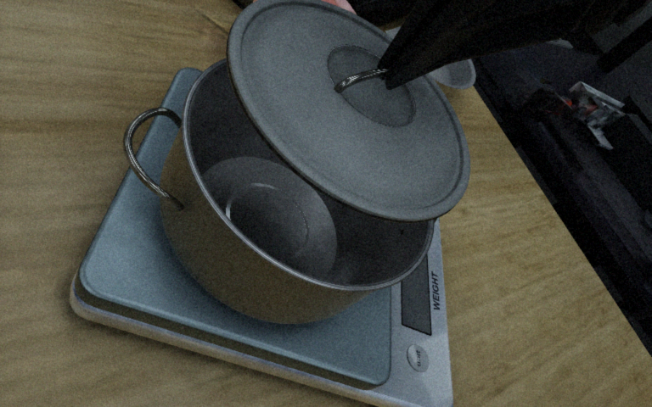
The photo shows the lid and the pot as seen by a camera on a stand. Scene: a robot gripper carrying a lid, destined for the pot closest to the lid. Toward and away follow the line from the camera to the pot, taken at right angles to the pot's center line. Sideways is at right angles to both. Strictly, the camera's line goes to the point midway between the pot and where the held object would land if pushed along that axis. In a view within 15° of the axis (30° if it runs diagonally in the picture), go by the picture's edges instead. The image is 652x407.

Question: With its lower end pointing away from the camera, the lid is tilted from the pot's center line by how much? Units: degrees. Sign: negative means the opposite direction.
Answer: 1
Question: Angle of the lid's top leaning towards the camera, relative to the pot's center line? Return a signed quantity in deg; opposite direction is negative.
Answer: 1
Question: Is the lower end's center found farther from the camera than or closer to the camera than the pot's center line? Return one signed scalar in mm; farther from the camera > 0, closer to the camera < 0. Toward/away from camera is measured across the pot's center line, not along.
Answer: 23.5
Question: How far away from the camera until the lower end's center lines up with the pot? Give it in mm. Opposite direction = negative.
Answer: -23.5
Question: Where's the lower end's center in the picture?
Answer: [357, 103]
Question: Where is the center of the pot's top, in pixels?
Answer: [324, 157]
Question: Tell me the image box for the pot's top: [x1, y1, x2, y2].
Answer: [181, 52, 434, 291]
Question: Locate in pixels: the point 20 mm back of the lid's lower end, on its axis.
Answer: [384, 71]
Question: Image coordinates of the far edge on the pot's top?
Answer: [372, 100]
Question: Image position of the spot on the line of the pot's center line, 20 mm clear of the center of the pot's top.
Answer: [349, 128]
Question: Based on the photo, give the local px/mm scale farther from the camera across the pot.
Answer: 1.5
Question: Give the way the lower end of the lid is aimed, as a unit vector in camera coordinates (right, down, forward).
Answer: [-0.50, 0.51, 0.70]
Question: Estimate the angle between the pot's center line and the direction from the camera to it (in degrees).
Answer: 50°
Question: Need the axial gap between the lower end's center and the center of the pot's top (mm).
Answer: 16.4 mm
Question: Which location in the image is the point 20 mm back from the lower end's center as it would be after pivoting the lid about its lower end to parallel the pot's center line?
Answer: [385, 70]
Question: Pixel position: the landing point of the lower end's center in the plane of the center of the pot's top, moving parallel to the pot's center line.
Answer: [338, 126]
